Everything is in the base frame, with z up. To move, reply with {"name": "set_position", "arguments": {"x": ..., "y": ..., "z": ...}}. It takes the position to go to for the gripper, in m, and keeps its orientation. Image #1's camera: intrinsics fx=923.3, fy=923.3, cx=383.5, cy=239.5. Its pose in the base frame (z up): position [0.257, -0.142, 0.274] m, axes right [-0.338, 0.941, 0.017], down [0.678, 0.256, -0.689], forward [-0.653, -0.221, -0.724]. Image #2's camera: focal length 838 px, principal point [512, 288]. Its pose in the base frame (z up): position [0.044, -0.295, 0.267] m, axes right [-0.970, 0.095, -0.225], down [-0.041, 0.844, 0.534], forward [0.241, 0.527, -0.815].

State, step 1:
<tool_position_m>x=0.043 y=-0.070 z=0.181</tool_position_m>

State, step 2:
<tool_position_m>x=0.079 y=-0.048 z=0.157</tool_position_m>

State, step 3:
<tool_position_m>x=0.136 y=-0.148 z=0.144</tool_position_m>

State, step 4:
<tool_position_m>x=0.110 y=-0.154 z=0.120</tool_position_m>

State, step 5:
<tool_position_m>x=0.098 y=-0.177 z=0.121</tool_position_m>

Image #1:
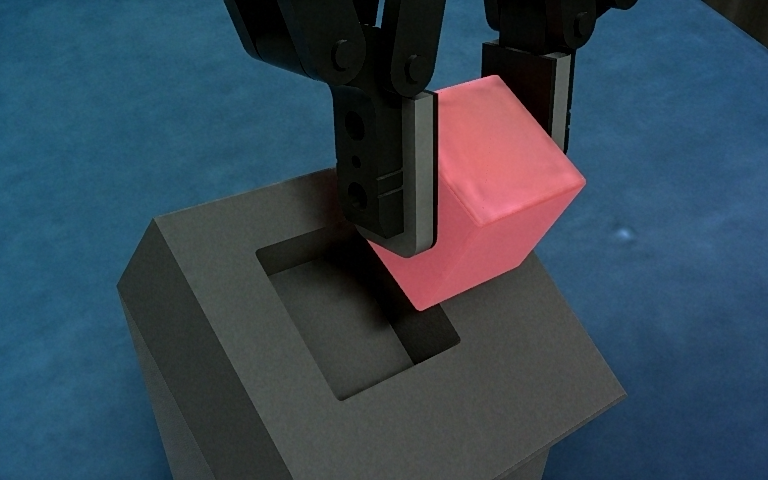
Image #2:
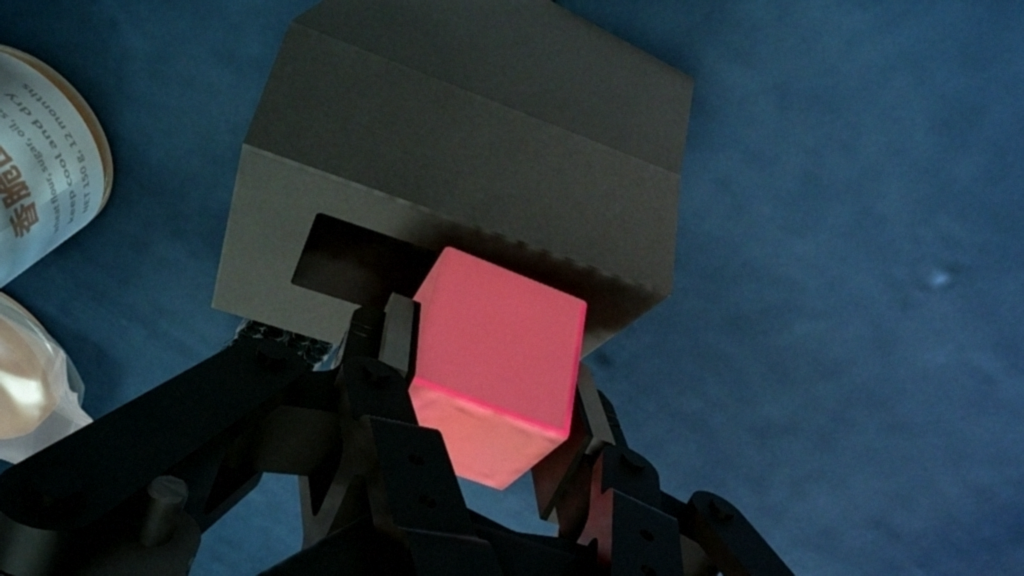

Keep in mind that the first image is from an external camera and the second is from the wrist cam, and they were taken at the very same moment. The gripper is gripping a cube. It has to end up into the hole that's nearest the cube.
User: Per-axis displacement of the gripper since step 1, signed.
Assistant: x=0.055 y=-0.107 z=-0.060

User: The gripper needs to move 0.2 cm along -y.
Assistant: {"name": "set_position", "arguments": {"x": 0.098, "y": -0.179, "z": 0.121}}
